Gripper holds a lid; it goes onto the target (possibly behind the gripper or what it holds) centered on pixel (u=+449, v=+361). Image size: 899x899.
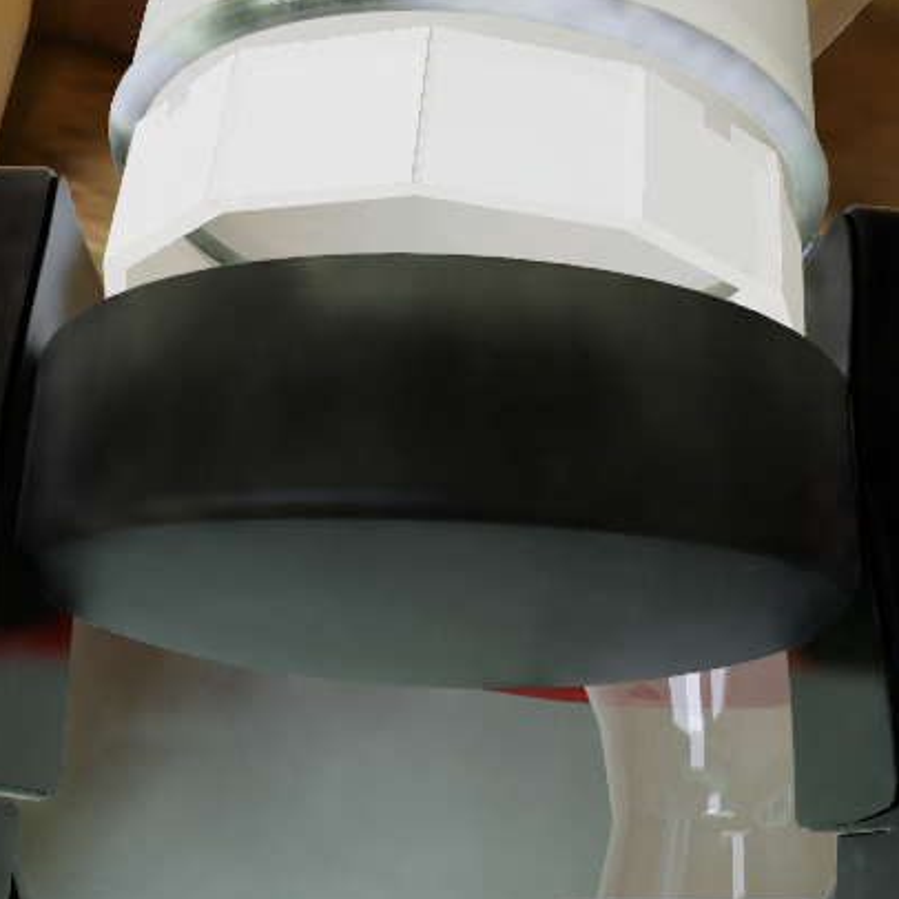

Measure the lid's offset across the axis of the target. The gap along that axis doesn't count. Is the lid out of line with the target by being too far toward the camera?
No
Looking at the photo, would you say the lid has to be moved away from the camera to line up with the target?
No
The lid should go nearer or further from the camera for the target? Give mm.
Nearer, 2 mm.
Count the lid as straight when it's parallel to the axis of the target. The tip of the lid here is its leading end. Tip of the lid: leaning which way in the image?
Left
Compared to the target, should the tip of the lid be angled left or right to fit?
Right.
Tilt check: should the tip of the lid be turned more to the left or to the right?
right
